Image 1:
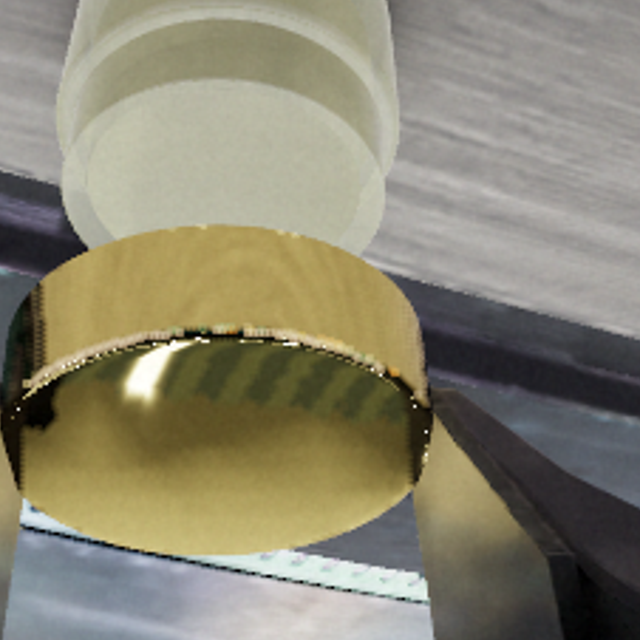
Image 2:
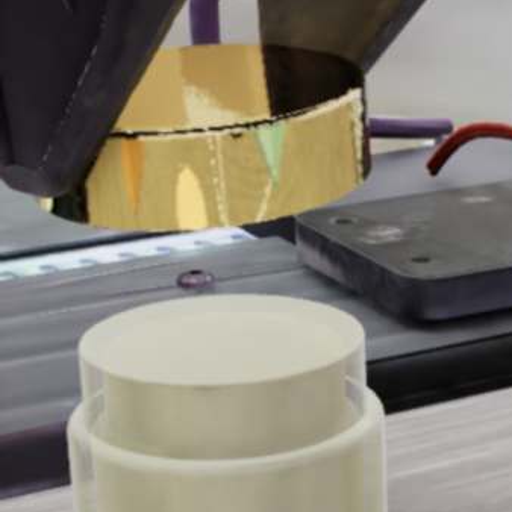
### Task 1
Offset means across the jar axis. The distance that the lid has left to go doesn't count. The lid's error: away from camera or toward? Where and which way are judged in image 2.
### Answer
Away from the camera.
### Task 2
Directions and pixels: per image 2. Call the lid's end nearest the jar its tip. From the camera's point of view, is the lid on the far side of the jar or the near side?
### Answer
The far side
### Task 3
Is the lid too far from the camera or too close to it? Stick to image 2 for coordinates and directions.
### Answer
Too far from the camera, by 1 mm.
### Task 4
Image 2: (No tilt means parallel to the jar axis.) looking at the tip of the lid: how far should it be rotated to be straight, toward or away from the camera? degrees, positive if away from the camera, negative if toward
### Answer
-3°
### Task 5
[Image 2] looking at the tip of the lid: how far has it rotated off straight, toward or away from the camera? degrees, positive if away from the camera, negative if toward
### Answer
+3°
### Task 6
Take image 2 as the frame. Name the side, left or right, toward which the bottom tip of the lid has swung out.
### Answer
right
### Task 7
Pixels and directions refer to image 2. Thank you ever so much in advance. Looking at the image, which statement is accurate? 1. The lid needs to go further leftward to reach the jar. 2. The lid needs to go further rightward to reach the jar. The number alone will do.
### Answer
2
